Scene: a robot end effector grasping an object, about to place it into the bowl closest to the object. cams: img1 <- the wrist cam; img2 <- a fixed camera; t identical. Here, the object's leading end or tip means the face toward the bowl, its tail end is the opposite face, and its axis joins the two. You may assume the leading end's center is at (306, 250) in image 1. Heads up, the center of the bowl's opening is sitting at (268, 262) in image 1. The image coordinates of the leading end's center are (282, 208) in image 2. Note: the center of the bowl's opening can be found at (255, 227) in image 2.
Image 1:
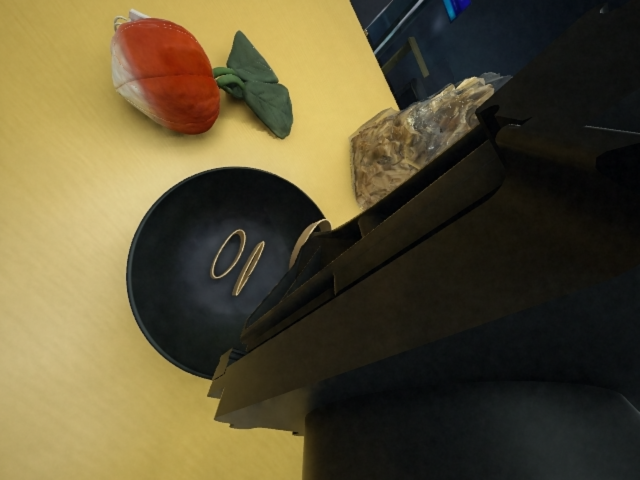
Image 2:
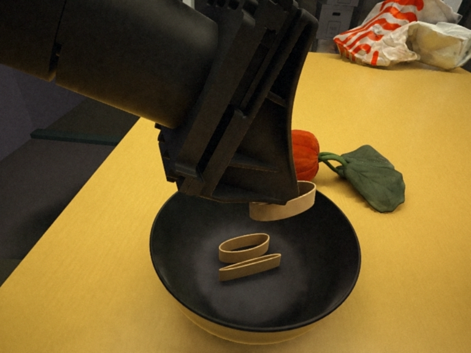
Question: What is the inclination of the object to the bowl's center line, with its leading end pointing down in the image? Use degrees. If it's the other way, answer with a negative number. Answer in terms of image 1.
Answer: -1

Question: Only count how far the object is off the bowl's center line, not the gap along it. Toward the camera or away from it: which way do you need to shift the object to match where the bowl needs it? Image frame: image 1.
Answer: Toward

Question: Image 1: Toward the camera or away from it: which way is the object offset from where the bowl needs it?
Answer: Away

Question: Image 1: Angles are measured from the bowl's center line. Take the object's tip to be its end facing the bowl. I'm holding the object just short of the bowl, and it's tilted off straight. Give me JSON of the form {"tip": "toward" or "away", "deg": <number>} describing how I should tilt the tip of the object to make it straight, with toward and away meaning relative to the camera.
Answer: {"tip": "toward", "deg": 6}

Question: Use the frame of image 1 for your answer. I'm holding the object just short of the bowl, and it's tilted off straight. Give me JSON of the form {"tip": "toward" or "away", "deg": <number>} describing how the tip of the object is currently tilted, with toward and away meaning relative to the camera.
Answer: {"tip": "away", "deg": 6}
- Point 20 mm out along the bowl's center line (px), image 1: (279, 259)
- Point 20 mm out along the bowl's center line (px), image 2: (257, 209)
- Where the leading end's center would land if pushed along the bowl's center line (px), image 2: (277, 236)
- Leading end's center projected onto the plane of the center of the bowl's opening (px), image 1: (287, 255)
